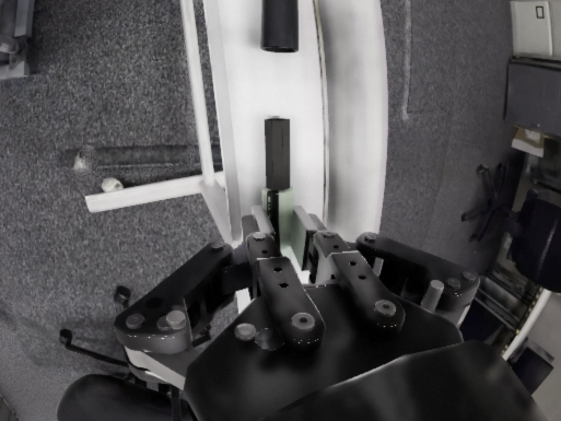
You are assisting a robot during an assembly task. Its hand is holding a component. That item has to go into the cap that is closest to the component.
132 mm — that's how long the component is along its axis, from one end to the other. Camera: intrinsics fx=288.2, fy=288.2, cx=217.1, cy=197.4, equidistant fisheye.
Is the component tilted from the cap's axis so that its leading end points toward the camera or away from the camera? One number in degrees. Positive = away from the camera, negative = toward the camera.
0
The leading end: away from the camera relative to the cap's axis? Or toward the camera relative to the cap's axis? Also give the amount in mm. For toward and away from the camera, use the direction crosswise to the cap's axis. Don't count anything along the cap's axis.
Hard to tell from this view: somewhere between 10.0 mm toward and 5.0 mm away. I'd look again from closer, or from another side.
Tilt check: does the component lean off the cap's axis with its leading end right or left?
Left
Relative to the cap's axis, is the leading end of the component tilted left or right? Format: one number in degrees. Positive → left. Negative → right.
+5
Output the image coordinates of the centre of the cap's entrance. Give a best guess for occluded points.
(279, 50)
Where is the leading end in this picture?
(276, 119)
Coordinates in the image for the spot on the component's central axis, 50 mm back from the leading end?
(278, 210)
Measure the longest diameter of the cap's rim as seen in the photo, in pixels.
31 px
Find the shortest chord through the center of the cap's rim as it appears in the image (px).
5 px
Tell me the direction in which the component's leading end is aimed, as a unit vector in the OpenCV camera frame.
[-0.07, -0.94, -0.33]
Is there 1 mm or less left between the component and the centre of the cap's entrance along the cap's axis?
No
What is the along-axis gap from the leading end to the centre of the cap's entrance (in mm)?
35.5 mm
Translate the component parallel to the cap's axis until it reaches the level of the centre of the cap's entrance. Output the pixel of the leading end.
(279, 50)
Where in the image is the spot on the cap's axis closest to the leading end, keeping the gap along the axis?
(277, 119)
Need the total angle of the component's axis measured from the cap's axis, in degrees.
5 degrees
